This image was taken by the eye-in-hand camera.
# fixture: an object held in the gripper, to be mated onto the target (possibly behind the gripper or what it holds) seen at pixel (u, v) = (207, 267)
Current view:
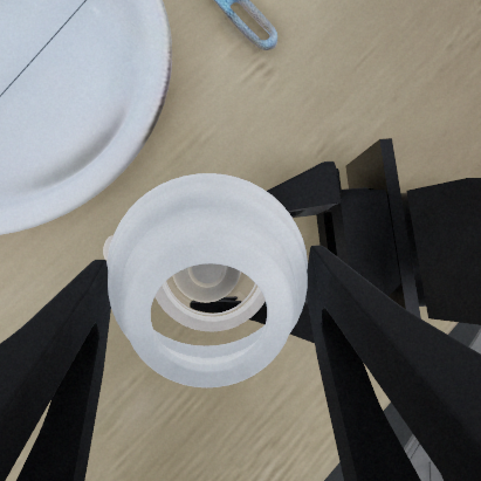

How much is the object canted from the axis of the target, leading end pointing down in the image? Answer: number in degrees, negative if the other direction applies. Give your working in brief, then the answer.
Leading end at [207, 267]
20 mm back along its center line: [209, 309]
If it were straight, that would be at [209, 269]
The difference has a component of 40.8 px down in the image
At about 4.77 px/mm, that's 40.8 / 4.77 = 8.6 mm
Its tail end leans asin(8.6 / 20) = 25° that way, so its leading end points up in the image
Final answer: -25
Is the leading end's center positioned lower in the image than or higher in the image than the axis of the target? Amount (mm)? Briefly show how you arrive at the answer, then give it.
Leading end at [207, 267], target at [207, 267]
Gap along the axis ≈ 21.0 mm
Pushed straight on, it lands at [206, 265]
Its miss has a component of 1.7 px up in the image
Scale that way ≈ 3.35 px/mm
Offset = 1.7 / 3.35 = 0.5 mm
Final answer: Higher, 0.5 mm
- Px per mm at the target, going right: 3.2
